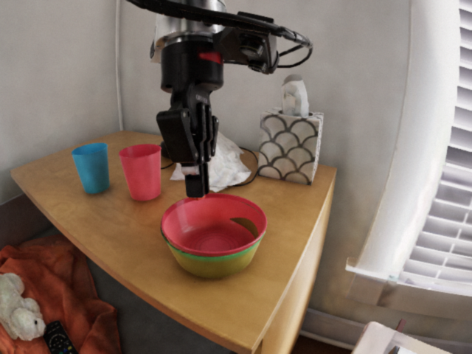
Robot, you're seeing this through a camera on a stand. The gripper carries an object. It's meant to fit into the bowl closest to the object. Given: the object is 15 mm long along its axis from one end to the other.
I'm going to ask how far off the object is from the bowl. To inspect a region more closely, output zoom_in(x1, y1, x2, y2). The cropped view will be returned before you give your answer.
zoom_in(110, 80, 310, 280)
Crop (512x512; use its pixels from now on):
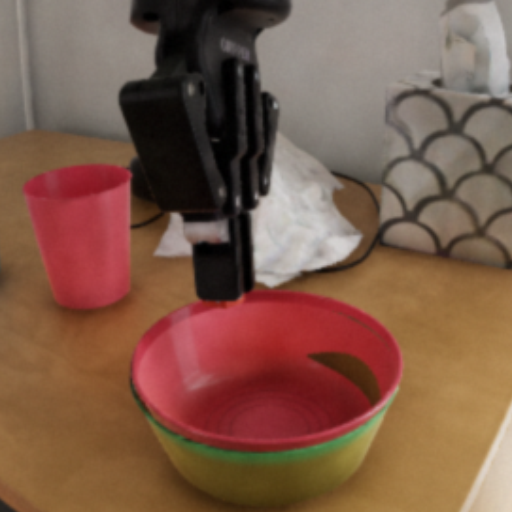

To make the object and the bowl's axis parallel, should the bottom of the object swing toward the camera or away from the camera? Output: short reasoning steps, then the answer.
If it were straight, the object would be seen about 61° from end-on
It's seen about 76° from end-on
Its tail end leans 76 - 61 = 15° away from the camera, so its bottom points toward the camera
So: away

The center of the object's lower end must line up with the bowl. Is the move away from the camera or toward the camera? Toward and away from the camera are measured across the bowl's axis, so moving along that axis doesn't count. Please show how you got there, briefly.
Bottom at [223, 304], bowl at [266, 353]
Gap along the axis ≈ 11.1 mm
Pushed straight in, it lands at [225, 324]
Its miss has a component of 31.2 px away from the camera
Scale that way ≈ 1.15 px/mm
Offset = 31.2 / 1.15 = 27.1 mm
So: toward

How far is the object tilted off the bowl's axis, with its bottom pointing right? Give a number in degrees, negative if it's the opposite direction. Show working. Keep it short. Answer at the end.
Bottom at [223, 304]
10 mm back along its center line: [222, 284]
If it were straight, that would be at [222, 285]
The difference has a component of 0.5 px left
At about 2.12 px/mm, that's 0.5 / 2.12 = 0.2 mm
Its tail end leans asin(0.2 / 10) = 1° that way, so its bottom points right
So: 1

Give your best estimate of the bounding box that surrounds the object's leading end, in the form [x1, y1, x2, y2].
[201, 299, 246, 309]

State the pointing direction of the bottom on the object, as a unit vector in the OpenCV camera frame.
[0.05, 0.99, 0.16]

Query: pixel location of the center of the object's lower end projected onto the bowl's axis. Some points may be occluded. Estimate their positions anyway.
[265, 332]
